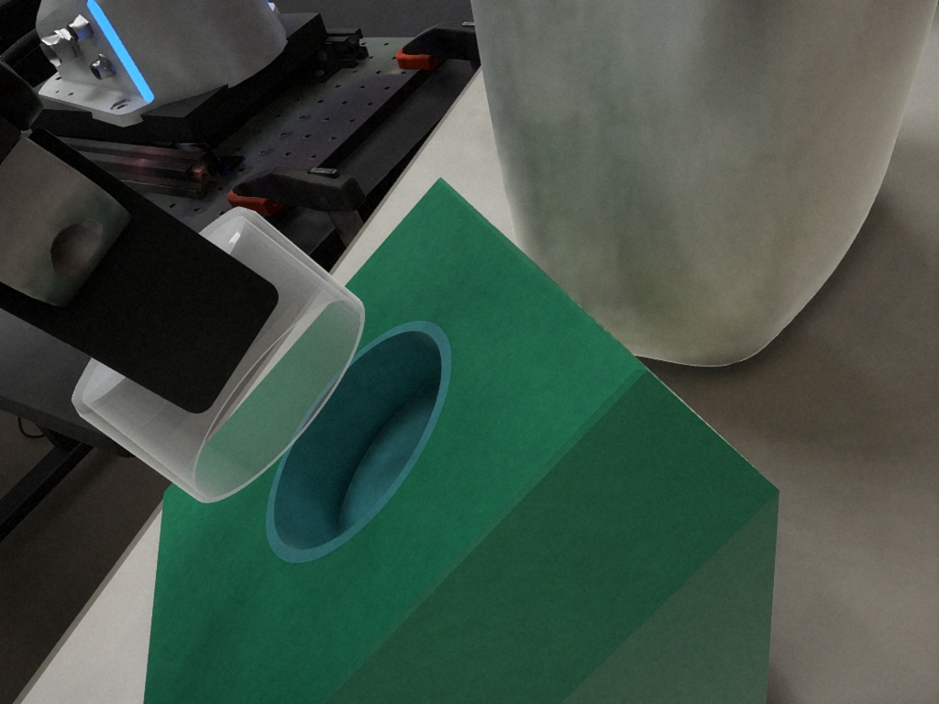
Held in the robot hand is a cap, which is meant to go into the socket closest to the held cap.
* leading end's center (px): [276, 394]
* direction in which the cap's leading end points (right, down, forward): [0.66, 0.61, 0.45]
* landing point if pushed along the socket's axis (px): [346, 438]
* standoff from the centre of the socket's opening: 17 mm
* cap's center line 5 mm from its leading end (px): [255, 377]
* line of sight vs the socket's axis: 65°
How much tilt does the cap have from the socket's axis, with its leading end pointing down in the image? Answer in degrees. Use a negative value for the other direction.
4
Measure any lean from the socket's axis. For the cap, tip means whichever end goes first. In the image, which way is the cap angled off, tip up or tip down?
Tip down
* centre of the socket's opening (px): [353, 434]
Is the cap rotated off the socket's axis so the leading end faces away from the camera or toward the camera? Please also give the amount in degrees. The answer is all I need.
toward, 1°
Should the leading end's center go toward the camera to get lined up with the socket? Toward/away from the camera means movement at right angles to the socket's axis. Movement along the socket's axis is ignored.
yes
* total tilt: 5°
